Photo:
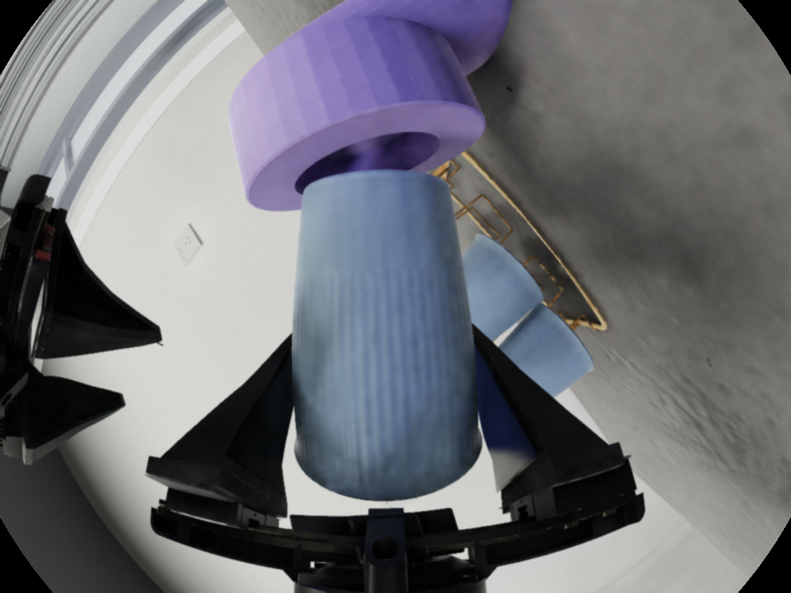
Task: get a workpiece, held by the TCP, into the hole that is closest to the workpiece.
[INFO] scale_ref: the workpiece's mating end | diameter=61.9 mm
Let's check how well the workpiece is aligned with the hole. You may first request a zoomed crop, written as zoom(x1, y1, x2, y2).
zoom(90, 10, 550, 470)
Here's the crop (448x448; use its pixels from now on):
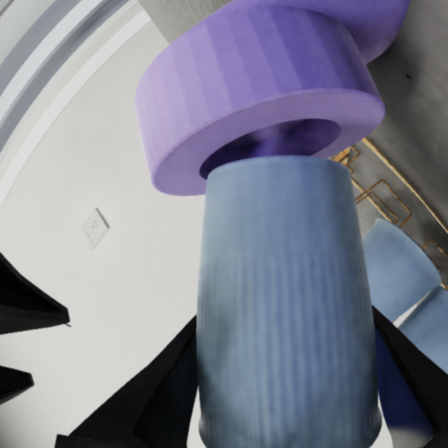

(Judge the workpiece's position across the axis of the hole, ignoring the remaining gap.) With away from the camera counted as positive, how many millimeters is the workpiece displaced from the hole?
-4.3 mm

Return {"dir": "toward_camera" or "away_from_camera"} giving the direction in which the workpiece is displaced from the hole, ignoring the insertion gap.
{"dir": "toward_camera"}

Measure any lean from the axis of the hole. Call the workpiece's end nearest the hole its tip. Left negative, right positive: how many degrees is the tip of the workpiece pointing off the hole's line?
16°

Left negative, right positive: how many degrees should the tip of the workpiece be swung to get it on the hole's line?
-16°
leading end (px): [278, 173]
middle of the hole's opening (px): [271, 153]
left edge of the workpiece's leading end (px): [210, 179]
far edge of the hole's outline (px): [276, 169]
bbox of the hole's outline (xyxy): [199, 118, 341, 181]
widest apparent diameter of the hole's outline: 149 px
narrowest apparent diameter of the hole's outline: 44 px
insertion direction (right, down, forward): [-0.31, -0.94, -0.12]
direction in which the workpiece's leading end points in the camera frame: [-0.04, -0.99, -0.12]
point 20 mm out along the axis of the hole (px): [285, 196]
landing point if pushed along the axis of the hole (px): [270, 150]
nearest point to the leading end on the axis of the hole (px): [278, 176]
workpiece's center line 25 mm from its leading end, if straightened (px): [297, 231]
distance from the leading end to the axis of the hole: 0.43 cm
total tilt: 16 degrees
